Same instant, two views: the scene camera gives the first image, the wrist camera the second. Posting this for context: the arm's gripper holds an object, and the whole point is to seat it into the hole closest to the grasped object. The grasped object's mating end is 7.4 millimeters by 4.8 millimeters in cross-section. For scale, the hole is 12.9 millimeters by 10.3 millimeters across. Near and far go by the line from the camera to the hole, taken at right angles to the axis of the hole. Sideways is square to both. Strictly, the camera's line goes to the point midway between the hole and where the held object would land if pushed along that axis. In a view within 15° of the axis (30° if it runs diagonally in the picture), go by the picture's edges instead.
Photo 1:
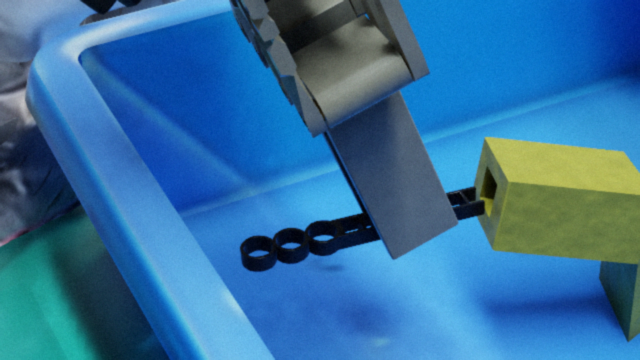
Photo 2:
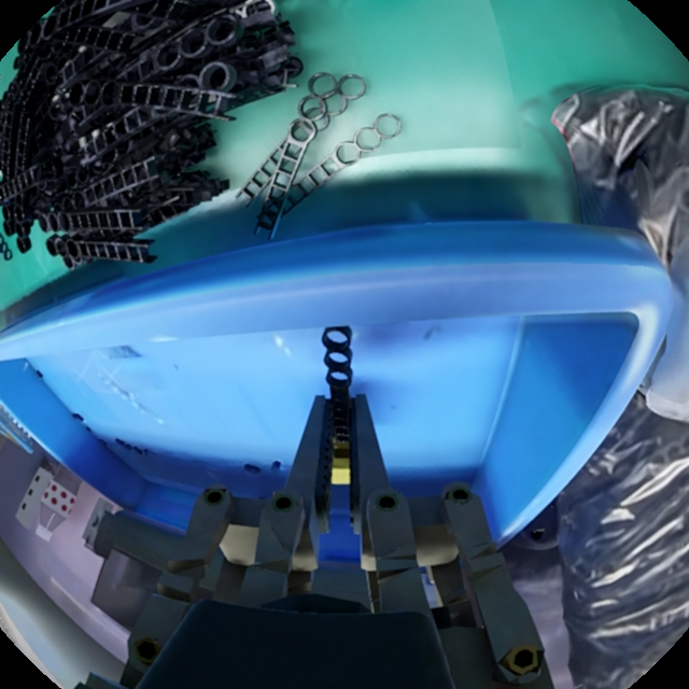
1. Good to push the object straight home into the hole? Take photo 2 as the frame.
Not yet. Swing the object's tail end 16° to the right and 9° nearer to the camera, pivoting on its leading end. Turn it 11° anticlockwise, as seen from its tail end. Shift the object 2.8 mm to the right. Then slide it straight in.

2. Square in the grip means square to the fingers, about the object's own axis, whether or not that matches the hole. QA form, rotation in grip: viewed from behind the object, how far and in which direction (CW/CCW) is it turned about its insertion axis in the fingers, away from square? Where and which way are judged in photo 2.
9° CW

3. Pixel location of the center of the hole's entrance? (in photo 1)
(488, 191)

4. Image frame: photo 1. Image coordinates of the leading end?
(479, 200)

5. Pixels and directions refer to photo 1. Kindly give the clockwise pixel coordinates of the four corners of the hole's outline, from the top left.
(487, 165), (497, 184), (489, 218), (479, 197)

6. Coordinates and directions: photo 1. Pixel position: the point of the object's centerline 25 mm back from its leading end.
(395, 220)

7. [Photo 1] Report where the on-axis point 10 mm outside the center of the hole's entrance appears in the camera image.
(453, 187)

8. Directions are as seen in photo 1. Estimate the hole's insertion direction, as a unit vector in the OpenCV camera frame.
[0.98, 0.10, 0.17]

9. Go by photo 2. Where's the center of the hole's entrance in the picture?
(347, 448)

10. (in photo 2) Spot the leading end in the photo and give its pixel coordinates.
(343, 443)

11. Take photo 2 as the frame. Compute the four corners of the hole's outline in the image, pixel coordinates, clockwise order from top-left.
(334, 438), (360, 439), (360, 459), (334, 458)

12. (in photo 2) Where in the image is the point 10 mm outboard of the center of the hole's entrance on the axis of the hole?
(350, 442)

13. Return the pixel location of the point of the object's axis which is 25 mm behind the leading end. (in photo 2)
(341, 411)

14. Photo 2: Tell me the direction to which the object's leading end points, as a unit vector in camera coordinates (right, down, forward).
[0.03, 0.77, 0.63]

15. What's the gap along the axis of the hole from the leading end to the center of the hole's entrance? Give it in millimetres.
2.6 mm

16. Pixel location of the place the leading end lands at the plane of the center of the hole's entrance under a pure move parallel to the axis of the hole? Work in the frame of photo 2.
(343, 444)

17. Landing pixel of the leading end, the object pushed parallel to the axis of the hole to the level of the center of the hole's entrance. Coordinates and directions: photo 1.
(488, 201)
